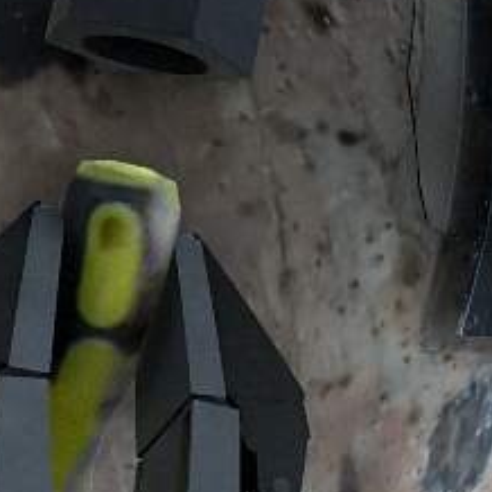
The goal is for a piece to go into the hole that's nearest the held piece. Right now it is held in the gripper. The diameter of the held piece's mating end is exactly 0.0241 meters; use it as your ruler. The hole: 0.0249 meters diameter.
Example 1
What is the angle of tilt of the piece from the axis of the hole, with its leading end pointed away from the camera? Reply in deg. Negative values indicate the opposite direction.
-1
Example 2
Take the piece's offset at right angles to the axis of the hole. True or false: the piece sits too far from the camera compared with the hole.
True
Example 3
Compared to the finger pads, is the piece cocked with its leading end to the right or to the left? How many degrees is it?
Left, 1°
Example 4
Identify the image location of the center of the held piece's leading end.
(130, 164)
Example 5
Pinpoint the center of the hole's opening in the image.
(144, 56)
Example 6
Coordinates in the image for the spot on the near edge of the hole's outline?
(147, 39)
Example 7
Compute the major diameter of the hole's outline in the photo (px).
134 px
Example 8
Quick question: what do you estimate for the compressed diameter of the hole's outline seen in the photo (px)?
29 px
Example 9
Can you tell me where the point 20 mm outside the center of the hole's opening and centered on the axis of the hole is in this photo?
(122, 157)
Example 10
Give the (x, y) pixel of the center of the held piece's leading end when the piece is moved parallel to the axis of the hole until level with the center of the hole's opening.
(152, 62)
